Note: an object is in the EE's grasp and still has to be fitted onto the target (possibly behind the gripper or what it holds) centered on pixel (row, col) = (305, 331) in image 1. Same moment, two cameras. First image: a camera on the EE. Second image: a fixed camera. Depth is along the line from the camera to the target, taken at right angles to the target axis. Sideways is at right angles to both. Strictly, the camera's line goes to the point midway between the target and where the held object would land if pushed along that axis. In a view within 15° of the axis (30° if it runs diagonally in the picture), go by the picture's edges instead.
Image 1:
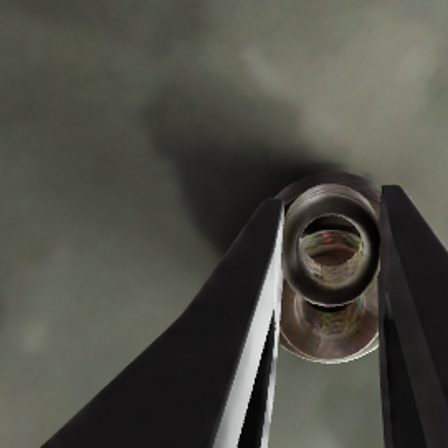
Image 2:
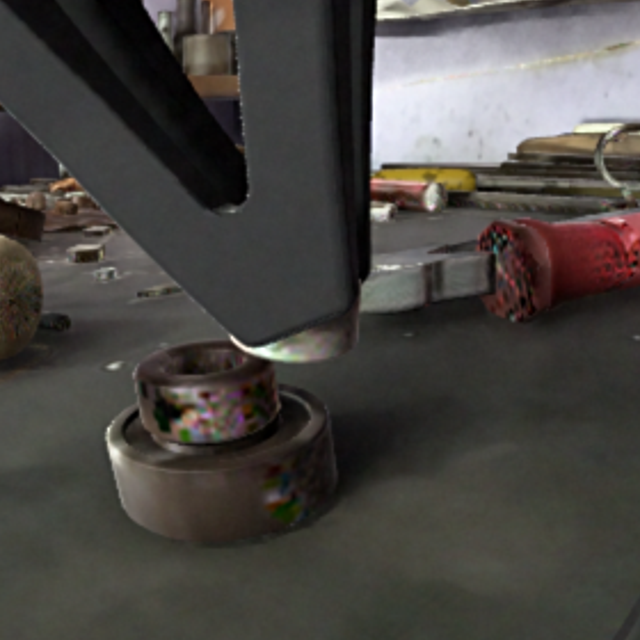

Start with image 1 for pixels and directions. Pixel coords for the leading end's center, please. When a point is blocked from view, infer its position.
[331, 233]
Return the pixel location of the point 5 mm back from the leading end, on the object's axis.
[331, 243]
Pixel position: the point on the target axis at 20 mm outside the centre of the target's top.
[330, 384]
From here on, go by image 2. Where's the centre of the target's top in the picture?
[203, 359]
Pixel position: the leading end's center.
[293, 342]
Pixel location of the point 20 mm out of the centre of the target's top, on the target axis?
[187, 203]
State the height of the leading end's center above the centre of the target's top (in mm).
2 mm
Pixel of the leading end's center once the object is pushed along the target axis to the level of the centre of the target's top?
[295, 361]
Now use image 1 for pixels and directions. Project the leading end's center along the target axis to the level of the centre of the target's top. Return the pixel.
[331, 227]
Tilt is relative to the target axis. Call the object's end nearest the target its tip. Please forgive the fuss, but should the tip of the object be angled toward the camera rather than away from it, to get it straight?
Yes
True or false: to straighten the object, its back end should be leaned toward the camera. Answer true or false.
false
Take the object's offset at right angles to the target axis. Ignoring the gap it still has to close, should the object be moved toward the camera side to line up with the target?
No
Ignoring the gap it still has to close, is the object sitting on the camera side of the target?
Yes
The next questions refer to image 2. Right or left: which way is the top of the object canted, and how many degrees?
Right, 7 degrees
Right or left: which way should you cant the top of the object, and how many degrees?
Left, 7 degrees
